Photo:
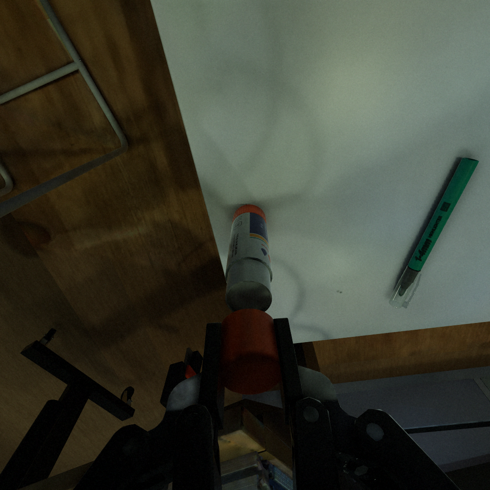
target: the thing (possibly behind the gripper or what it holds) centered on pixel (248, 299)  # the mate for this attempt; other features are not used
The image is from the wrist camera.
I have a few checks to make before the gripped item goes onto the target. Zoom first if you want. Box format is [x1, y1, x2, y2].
[150, 280, 310, 440]
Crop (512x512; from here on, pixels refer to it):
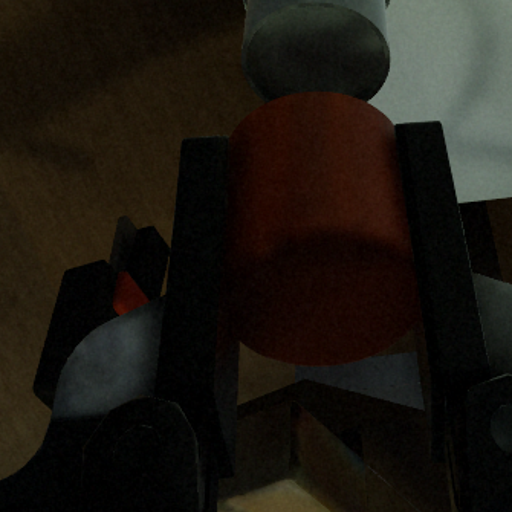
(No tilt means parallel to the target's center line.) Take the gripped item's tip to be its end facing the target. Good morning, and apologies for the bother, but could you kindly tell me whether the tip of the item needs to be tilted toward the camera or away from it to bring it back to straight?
Toward
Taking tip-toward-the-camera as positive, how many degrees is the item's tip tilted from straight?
-2 degrees
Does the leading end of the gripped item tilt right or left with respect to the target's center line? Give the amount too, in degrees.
left, 3 degrees
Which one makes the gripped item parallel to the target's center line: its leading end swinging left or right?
right
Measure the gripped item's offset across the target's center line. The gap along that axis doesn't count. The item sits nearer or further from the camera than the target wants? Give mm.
Further, 8.8 mm.
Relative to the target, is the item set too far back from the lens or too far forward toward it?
Too far back from the lens, 8.8 mm.
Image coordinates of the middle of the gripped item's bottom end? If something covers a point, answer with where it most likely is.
(314, 159)
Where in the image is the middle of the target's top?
(315, 62)
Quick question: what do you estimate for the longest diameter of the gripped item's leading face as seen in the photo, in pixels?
179 px
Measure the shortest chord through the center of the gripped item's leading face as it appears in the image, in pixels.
131 px
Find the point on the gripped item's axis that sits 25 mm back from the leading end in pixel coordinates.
(322, 303)
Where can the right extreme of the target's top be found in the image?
(390, 63)
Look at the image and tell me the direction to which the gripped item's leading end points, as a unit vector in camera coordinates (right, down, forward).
[-0.03, -0.47, 0.88]
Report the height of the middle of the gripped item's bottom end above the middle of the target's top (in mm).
12.1 mm
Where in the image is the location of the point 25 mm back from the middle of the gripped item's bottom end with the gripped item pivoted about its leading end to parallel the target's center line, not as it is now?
(312, 307)
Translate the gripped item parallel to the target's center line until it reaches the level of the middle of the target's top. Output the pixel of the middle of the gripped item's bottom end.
(314, 103)
